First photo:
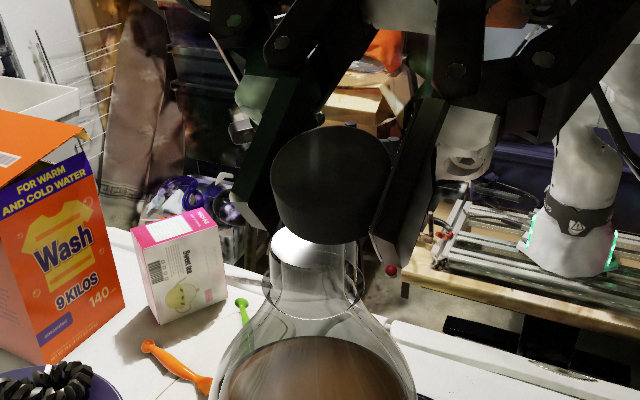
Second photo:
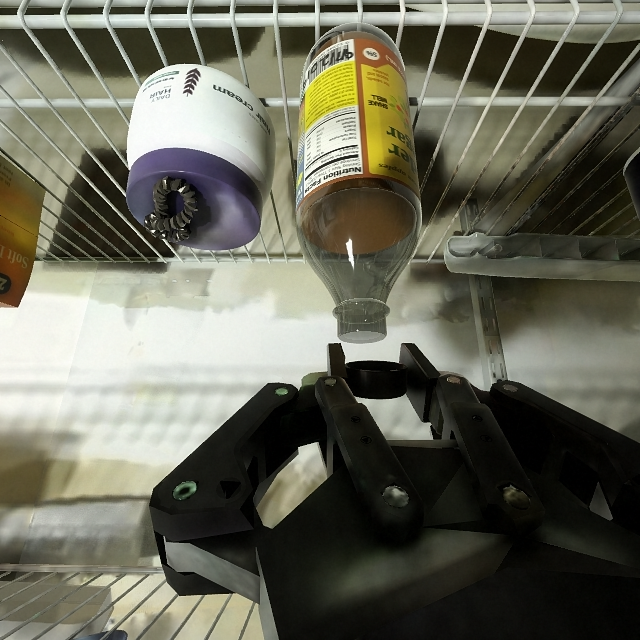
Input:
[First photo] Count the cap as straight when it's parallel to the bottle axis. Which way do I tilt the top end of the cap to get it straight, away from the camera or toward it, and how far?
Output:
Away from the camera, 20 degrees
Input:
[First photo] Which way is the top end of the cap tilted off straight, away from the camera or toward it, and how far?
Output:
Toward the camera, 20 degrees
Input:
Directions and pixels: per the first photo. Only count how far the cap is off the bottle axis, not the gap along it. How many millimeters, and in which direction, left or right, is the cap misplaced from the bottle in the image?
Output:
6.1 mm, right
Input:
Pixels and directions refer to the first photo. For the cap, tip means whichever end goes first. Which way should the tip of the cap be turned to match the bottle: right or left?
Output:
Left
